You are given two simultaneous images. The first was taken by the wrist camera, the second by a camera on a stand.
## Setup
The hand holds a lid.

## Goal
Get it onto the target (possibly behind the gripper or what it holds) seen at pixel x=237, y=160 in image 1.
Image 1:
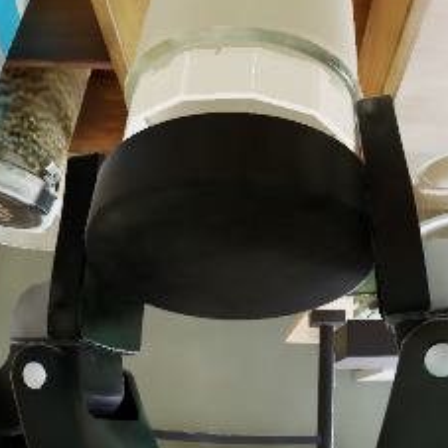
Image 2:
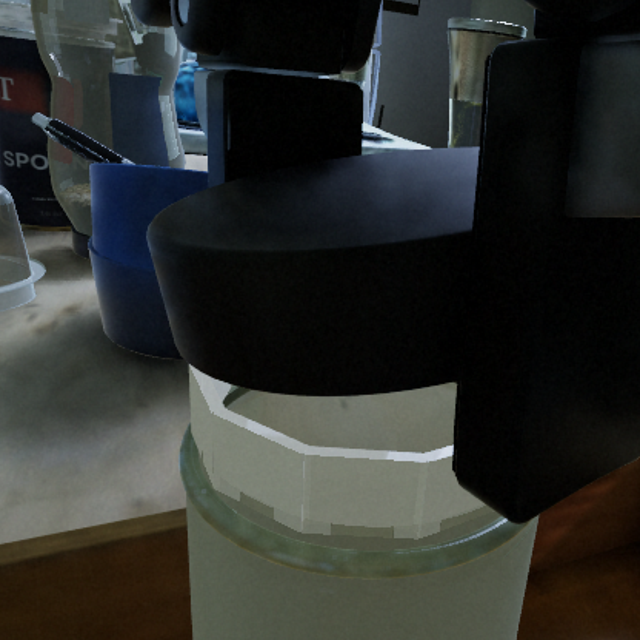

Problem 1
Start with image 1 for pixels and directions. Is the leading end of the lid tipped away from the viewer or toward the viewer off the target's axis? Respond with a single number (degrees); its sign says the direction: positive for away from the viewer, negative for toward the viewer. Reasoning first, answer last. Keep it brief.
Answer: If it were straight, the lid would be seen about 68° from end-on
It's seen about 56° from end-on
Its back end leans 68 - 56 = 12° toward the viewer, so its leading end points away from the viewer
Final answer: 12
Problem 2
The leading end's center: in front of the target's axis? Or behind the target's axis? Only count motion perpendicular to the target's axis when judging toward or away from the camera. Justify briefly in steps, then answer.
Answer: Image 1: leading end at [234, 205], target at [237, 160]
Image 2: leading end at [393, 289], target at [380, 354]
Let g be the gap along the axis, d the offset away from image 1's camera, and s the offset to the right in image 1
s ≈ 0.0 mm
In image 1 it looks 8.4 mm out along the axis: 0.89 g + 0.46 d = 8.4
In image 2 it looks 0.9 mm across the axis (right is positive): 0.96 d - 0.29 s = 0.9
Solving: g = 9.0 mm, d = 0.9 mm
Final answer: Behind
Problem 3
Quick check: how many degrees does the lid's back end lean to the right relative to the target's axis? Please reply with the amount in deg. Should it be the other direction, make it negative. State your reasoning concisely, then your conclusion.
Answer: Leading end at [234, 205]
10 mm back along its center line: [232, 253]
If it were straight, that would be at [230, 257]
The difference has a component of 1.6 px to the right
At about 5.74 px/mm, that's 1.6 / 5.74 = 0.3 mm
Its back end leans asin(0.3 / 10) = 2° that way, so its leading end points to the left
Final answer: 2
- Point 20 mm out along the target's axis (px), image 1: [230, 261]
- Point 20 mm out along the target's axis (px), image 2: [393, 200]
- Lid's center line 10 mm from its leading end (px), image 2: [383, 210]
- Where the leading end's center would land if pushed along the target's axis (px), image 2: [387, 354]
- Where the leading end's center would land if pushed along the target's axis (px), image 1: [237, 163]
